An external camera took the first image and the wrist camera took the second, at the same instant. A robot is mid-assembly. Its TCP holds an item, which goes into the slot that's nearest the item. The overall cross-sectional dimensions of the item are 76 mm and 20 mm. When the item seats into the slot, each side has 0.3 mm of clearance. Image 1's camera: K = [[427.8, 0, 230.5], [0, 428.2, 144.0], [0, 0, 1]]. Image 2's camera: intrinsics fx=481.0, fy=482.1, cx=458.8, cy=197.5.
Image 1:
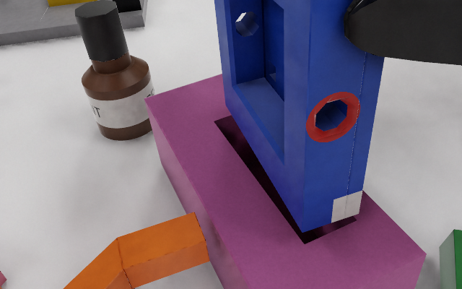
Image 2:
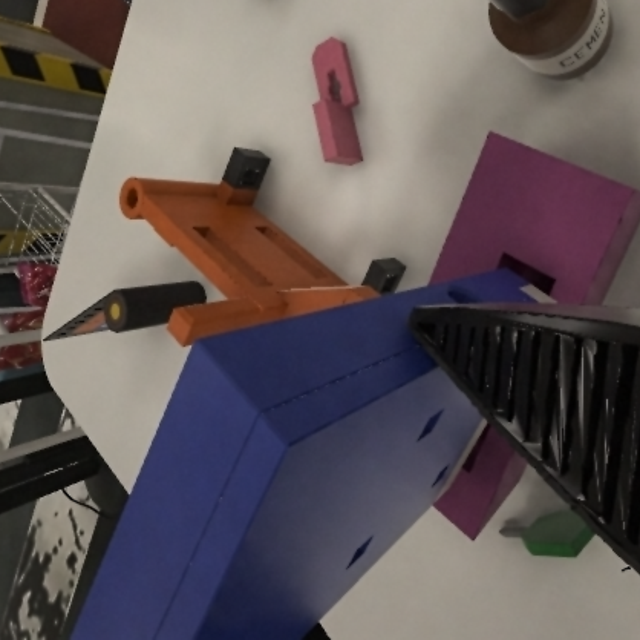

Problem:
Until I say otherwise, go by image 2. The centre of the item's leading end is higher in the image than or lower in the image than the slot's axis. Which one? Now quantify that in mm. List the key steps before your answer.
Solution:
Leading end at (477,379), slot at (486,363)
Gap along the axis ≈ 8.0 mm
Pushed straight in, it lands at (487,372)
Its miss has a component of 9.1 px down in the image
Scale that way ≈ 2.91 px/mm
Offset = 9.1 / 2.91 = 3.1 mm
So: 3.1 mm lower
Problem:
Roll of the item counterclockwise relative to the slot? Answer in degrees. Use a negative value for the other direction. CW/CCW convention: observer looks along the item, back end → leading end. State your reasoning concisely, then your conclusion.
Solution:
Across its leading end, its midline runs from (454,360) to (501,399)
Matched to the slot, that would run from (453,363) to (502,396)
So it's rolled about 6° clockwise
So: -6
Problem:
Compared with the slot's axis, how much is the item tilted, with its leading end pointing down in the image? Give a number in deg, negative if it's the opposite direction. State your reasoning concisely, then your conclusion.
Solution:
Leading end at (477,379)
50 mm back along its center line: (389,439)
If it were straight, that would be at (387,438)
The difference has a component of 0.8 px down in the image
At about 4.22 px/mm, that's 0.8 / 4.22 = 0.2 mm
Its back end leans asin(0.2 / 50) = 0° that way
So: 0
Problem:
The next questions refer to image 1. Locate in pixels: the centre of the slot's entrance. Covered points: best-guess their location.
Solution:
(274,163)
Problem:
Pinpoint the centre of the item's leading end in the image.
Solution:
(281,150)
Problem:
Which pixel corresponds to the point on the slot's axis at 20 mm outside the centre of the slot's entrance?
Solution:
(273,123)
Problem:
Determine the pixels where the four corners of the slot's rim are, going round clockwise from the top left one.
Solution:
(213,121), (254,107), (357,220), (304,244)
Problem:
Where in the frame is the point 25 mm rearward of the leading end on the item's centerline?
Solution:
(281,95)
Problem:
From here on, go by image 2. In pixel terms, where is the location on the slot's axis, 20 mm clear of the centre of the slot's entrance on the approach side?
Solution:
(459,380)
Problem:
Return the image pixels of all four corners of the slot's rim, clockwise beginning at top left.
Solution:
(503,251), (556,279), (469,474), (424,437)
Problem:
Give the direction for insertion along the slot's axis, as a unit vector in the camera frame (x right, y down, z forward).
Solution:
[0.47, 0.05, 0.88]
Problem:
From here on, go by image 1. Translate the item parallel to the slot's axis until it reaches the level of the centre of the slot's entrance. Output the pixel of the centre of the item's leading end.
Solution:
(281,166)
